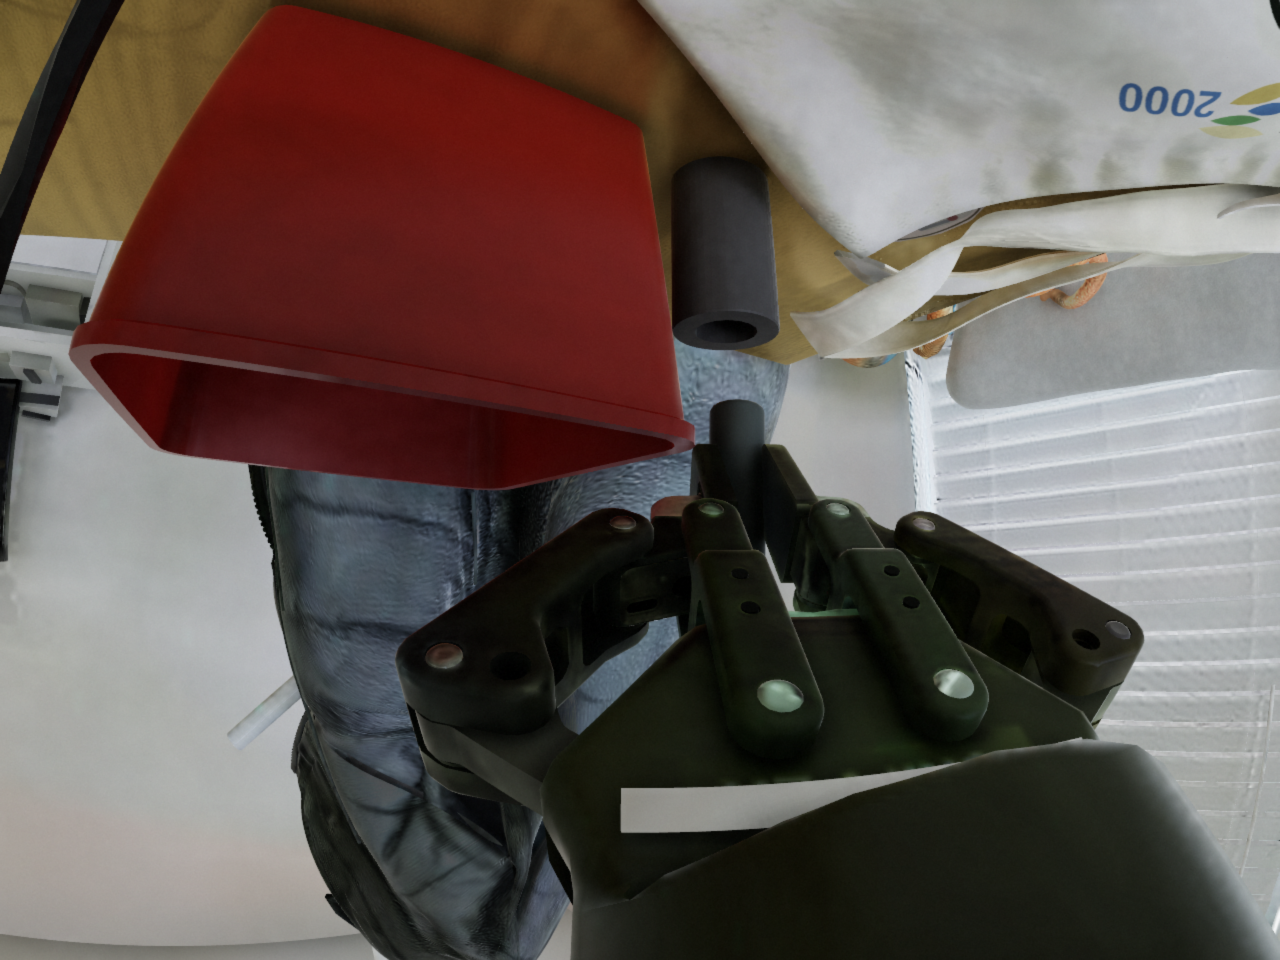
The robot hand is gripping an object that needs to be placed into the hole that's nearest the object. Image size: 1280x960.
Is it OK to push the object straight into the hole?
Not yet. Swing the object's rear end 6° further from the camera, pivoting on its leading end. Shift the object 3 mm to the left. Then guide it straight in.
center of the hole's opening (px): [726, 332]
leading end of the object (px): [737, 407]
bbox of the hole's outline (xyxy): [694, 319, 757, 343]
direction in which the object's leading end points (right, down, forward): [0.04, -0.97, 0.24]
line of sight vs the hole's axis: 68°
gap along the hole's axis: 23 mm
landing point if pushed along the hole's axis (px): [734, 331]
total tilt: 6°
